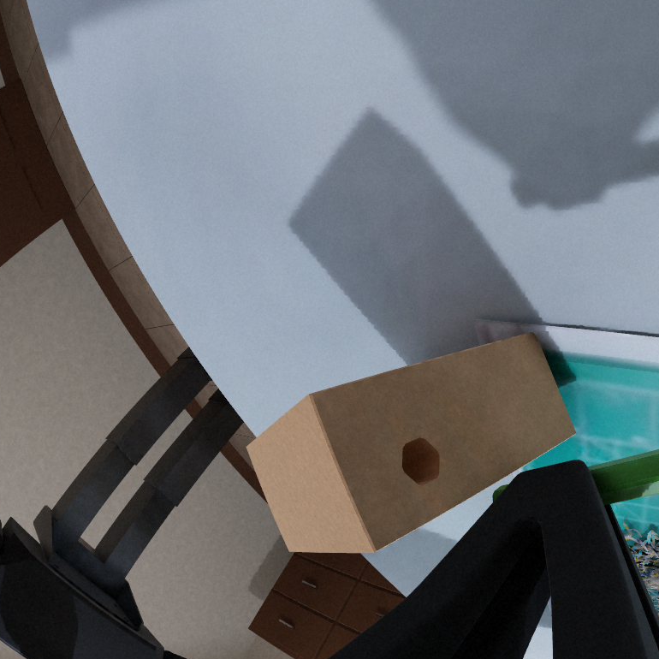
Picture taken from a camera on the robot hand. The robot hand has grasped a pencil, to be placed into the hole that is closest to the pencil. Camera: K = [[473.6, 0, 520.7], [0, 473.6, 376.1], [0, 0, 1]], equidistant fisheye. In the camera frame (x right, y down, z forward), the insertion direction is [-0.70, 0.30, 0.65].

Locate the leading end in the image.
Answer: (501, 504)
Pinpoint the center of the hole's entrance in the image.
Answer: (421, 461)
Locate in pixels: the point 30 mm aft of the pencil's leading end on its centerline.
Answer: (639, 476)
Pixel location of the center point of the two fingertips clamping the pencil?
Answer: (563, 484)
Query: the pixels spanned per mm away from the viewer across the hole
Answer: 3.6
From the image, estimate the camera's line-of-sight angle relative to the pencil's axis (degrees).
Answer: 58°
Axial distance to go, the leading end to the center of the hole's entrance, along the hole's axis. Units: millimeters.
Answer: 15 mm
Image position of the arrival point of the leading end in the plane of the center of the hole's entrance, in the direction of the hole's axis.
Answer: (457, 511)
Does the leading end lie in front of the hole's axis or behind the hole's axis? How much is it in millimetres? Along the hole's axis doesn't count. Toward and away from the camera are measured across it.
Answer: Behind, 7 mm
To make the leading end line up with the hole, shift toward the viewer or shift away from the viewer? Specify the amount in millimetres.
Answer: Toward, 7 mm
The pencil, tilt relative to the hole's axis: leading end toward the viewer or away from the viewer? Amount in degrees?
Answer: Toward, 15°
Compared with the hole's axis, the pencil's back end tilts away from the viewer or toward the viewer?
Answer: Away
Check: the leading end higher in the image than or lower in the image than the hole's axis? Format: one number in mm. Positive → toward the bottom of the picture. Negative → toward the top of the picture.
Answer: 13
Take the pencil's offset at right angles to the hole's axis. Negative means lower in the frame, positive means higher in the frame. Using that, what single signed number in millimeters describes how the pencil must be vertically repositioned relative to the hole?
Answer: +13 mm
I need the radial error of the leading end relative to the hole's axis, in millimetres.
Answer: 15 mm
